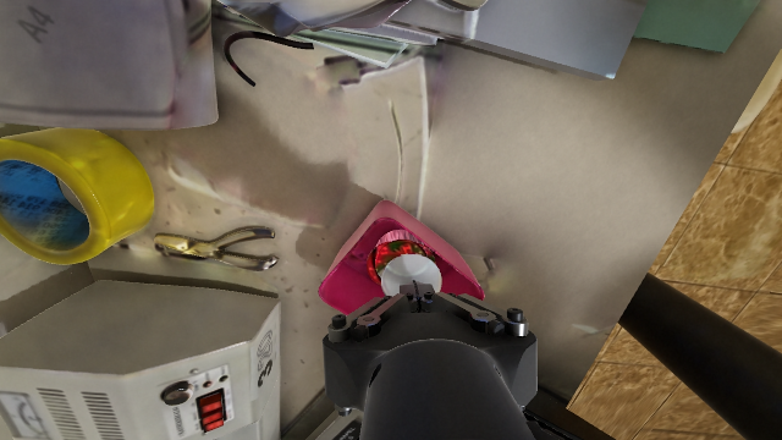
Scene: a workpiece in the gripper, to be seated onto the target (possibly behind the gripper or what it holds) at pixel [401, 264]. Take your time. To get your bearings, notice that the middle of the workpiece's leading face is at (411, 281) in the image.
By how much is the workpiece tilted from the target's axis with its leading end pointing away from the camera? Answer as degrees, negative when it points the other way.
+8

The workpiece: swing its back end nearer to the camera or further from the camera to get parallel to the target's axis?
Further

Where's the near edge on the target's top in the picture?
(399, 240)

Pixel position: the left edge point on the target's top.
(375, 267)

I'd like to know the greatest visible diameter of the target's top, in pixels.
54

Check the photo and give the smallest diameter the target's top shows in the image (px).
46

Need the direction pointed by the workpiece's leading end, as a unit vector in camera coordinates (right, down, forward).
[0.02, -0.25, 0.97]

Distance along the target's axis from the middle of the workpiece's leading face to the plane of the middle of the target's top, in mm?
30.0 mm

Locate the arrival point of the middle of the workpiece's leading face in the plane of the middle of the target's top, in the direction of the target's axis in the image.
(408, 263)
